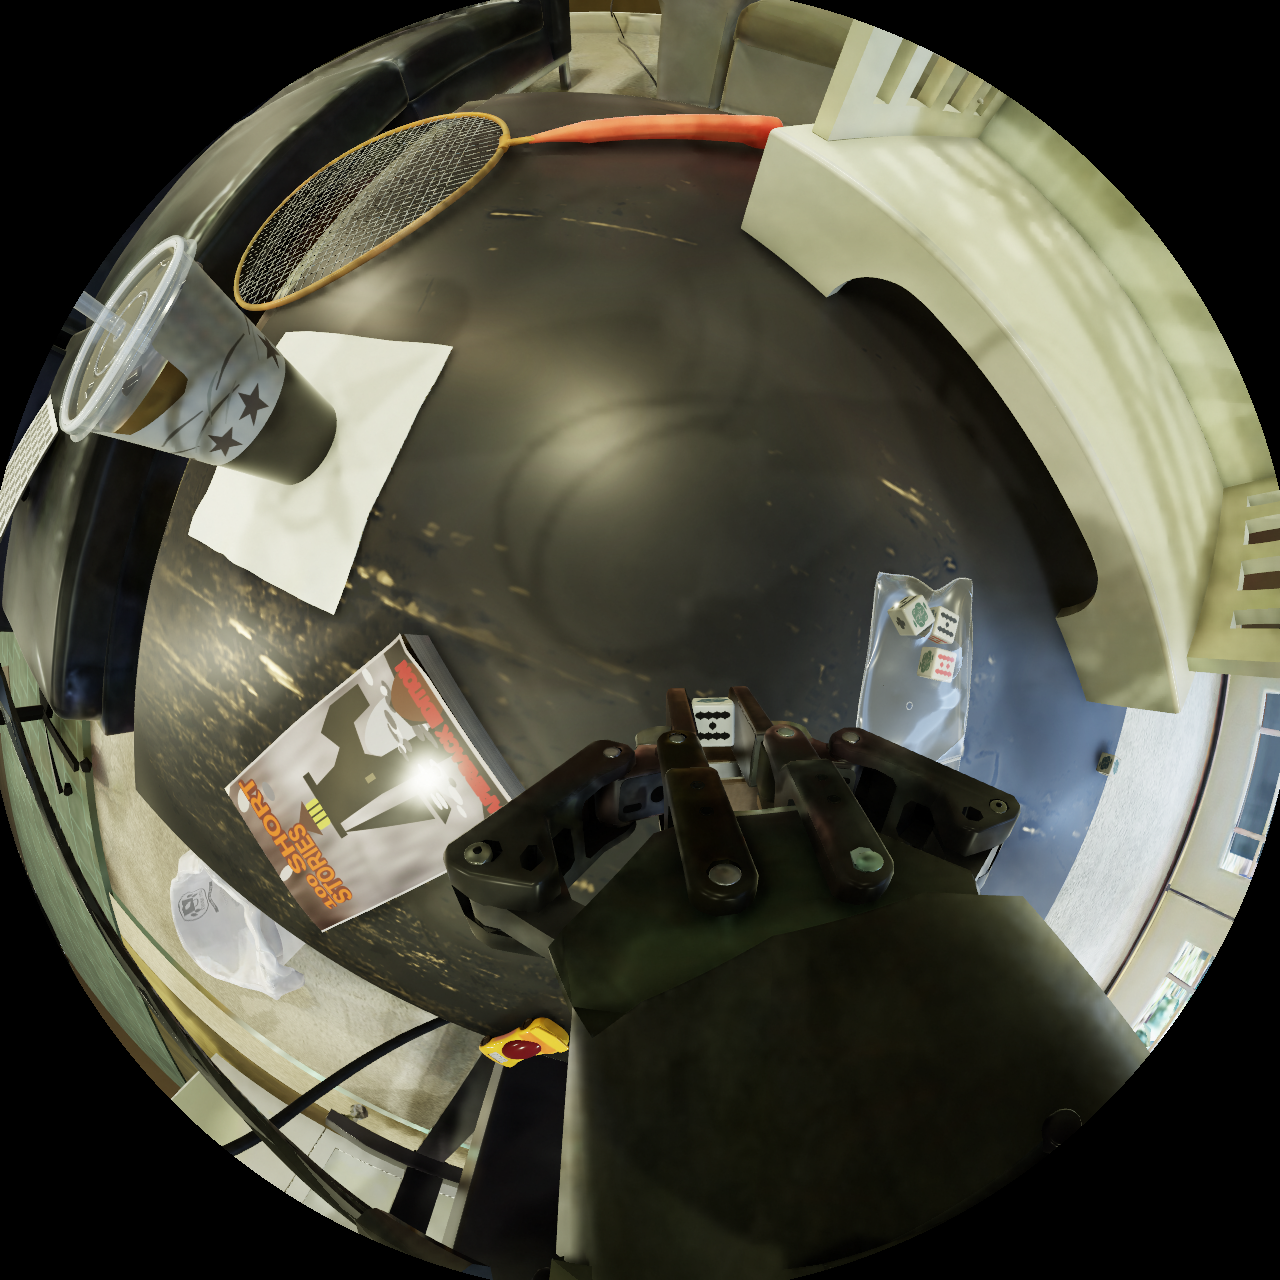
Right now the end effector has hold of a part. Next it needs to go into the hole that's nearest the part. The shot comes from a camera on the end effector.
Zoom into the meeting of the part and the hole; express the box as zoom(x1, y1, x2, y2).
zoom(650, 690, 790, 830)
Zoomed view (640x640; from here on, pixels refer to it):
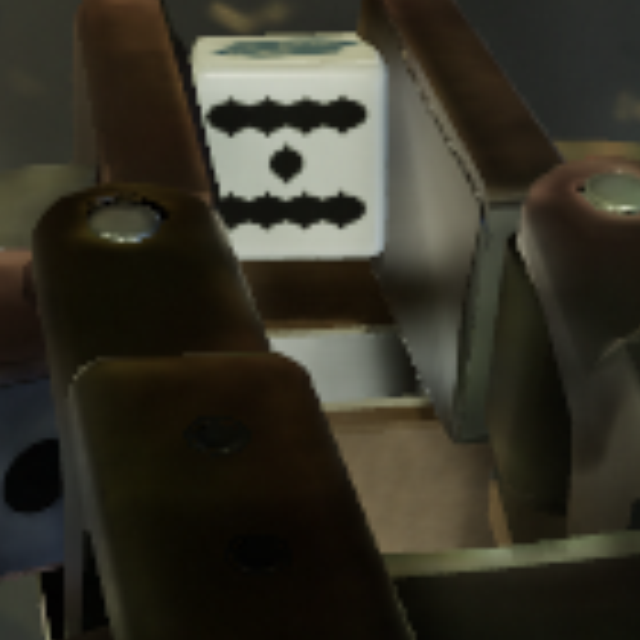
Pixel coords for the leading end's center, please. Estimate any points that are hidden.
(285, 238)
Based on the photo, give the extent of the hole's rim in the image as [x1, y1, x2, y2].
[216, 330, 473, 406]
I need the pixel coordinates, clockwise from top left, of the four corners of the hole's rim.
(216, 340), (422, 330), (473, 393), (245, 406)
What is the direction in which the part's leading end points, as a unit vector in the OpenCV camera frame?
[0.03, 1.00, 0.01]
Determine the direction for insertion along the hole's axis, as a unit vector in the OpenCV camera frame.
[0.02, 1.00, 0.01]
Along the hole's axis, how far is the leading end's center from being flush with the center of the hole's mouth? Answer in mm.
9.9 mm
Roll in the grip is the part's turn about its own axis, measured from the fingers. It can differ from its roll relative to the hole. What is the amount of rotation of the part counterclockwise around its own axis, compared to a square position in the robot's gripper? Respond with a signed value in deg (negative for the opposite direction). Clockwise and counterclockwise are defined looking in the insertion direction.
-10
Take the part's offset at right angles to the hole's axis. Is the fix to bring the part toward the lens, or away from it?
Toward the lens, 3.5 mm.
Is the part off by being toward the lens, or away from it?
Away from the lens, 3.5 mm.
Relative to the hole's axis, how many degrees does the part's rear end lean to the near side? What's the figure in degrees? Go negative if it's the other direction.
0
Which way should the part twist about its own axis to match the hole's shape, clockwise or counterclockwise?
counterclockwise
